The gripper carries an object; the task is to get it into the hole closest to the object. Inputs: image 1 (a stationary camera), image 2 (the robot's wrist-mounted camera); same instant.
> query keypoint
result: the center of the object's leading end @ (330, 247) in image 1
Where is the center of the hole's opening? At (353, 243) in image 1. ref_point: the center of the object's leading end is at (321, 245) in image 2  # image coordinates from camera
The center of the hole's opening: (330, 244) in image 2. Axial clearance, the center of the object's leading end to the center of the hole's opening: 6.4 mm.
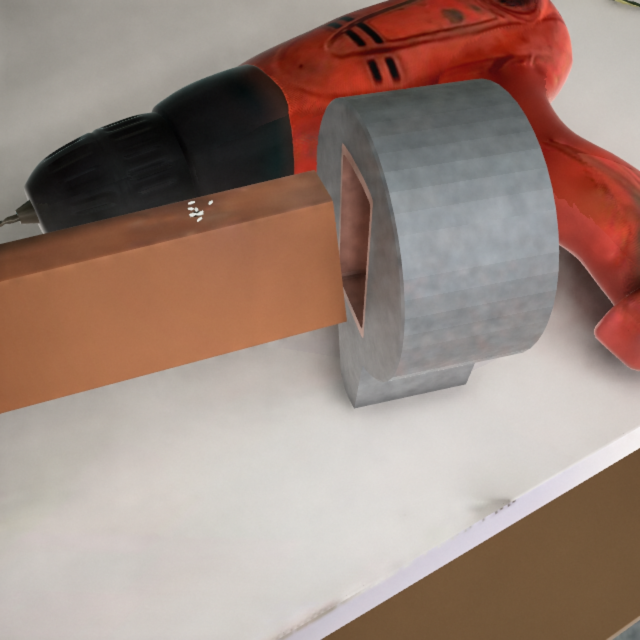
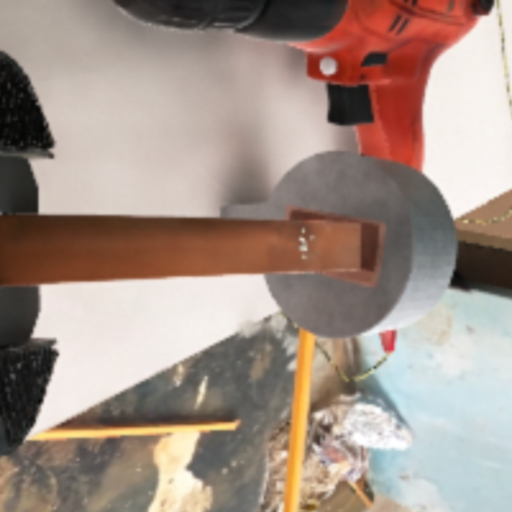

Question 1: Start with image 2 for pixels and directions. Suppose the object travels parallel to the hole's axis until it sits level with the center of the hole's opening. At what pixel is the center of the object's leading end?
(330, 245)
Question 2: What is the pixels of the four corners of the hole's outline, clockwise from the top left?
(290, 209), (381, 225), (372, 283), (283, 262)
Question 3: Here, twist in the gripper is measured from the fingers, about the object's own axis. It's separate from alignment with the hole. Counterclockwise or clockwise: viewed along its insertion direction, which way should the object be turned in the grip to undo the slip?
It should be turned counterclockwise in the grip.
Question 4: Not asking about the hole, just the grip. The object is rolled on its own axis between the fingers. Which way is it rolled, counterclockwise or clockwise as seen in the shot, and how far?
Clockwise, 2°
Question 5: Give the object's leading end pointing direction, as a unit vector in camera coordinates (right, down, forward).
[0.73, -0.06, 0.68]
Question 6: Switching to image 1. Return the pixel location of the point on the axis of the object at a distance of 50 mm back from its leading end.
(151, 292)
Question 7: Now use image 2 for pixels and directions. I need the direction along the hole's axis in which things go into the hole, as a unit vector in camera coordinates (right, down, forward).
[0.67, -0.06, 0.74]
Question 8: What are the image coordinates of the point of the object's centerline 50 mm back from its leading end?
(229, 245)
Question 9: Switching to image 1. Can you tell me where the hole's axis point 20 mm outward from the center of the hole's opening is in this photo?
(282, 255)
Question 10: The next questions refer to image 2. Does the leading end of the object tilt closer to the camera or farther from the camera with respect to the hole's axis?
closer
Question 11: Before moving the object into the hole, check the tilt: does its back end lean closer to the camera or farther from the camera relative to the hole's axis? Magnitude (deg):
farther, 5°
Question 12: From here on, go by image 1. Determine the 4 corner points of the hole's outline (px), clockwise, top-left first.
(343, 150), (370, 202), (362, 330), (338, 276)
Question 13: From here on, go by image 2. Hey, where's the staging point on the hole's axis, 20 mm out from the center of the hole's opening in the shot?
(301, 244)
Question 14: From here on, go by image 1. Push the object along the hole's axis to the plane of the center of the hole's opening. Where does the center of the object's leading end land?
(353, 243)
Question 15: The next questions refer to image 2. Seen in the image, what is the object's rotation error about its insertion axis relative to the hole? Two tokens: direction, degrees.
anticlockwise 8
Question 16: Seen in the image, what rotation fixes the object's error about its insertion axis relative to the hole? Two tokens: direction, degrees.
clockwise 8
